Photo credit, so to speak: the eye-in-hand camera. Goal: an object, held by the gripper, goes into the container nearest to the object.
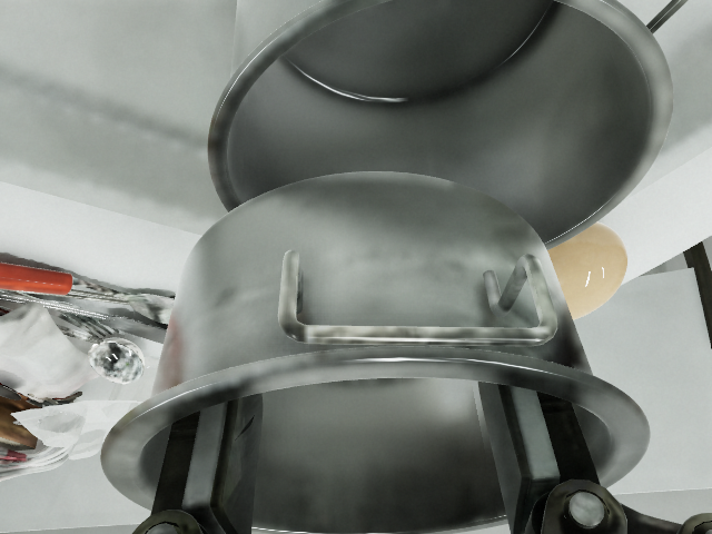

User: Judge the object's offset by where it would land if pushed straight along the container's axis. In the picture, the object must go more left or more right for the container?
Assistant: More right
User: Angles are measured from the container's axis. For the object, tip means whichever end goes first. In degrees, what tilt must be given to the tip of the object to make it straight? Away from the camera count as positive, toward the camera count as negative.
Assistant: -7°
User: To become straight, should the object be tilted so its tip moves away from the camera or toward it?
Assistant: It should be tilted so its tip moves toward the camera.
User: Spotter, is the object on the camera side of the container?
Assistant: No
